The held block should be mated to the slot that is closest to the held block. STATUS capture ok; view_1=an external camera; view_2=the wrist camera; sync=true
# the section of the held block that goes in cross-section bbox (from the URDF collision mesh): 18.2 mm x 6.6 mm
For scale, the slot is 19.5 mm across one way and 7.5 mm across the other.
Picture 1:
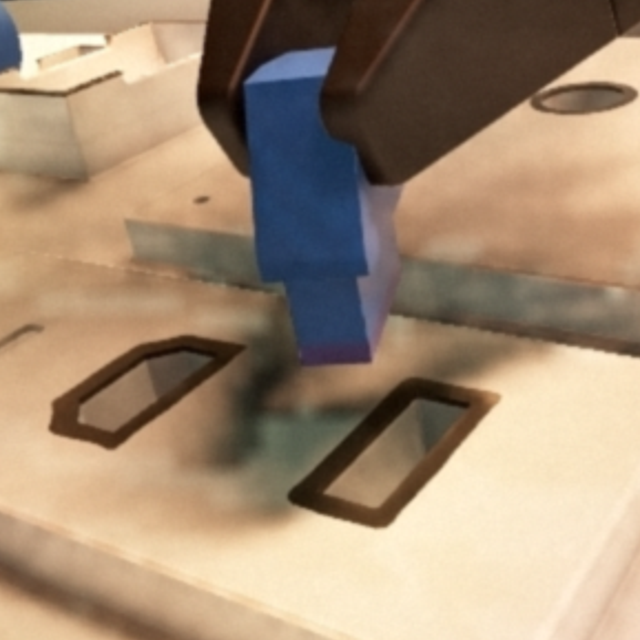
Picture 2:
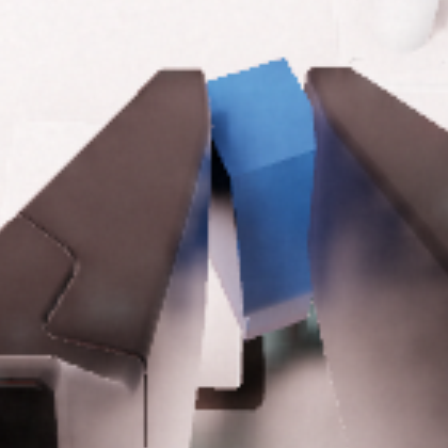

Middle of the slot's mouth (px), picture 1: (398, 445)
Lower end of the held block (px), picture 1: (355, 316)
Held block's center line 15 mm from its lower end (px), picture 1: (329, 176)
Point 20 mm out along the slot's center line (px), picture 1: (370, 273)
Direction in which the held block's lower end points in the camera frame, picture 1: [0.14, 0.89, 0.44]
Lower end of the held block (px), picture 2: (241, 253)
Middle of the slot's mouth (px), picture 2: (209, 307)
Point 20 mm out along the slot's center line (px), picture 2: (214, 226)
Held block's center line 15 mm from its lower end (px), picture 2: (251, 179)
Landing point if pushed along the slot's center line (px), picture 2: (234, 310)
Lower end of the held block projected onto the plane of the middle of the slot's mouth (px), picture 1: (376, 437)
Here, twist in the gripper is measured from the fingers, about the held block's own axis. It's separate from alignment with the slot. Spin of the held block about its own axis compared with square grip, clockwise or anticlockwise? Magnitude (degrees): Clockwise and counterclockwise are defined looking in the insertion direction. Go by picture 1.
20° anticlockwise
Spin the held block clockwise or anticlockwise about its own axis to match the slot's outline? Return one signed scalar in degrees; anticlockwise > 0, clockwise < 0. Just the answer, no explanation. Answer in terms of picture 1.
-23
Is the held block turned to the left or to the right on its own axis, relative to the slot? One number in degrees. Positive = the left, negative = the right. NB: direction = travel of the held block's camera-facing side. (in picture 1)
-23
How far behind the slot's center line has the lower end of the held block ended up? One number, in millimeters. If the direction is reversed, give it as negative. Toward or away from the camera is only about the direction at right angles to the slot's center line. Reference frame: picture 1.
2.0
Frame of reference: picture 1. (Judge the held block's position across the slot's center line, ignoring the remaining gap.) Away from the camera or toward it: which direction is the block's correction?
Toward the camera.
